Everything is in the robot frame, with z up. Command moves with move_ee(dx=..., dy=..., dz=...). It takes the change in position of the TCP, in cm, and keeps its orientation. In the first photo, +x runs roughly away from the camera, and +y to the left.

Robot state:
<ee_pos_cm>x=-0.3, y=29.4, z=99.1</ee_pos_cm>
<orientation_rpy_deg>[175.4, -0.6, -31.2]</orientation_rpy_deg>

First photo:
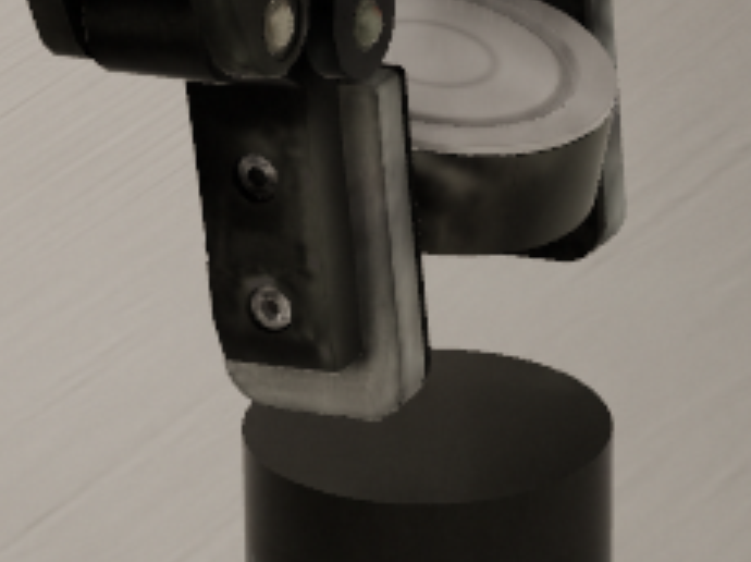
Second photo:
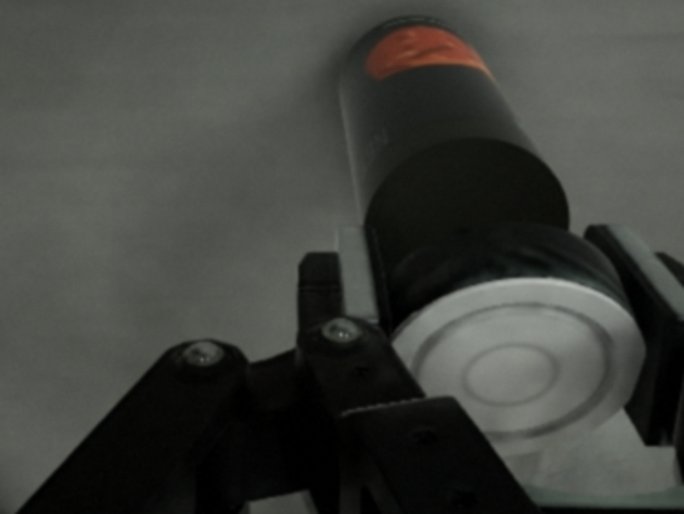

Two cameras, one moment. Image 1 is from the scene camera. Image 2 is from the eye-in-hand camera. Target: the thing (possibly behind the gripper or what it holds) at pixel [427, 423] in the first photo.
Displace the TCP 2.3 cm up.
move_ee(dx=0.0, dy=0.0, dz=2.3)

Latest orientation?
[175.4, -0.6, -31.2]

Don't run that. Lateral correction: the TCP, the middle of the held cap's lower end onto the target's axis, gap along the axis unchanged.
move_ee(dx=0.0, dy=-0.2, dz=0.0)
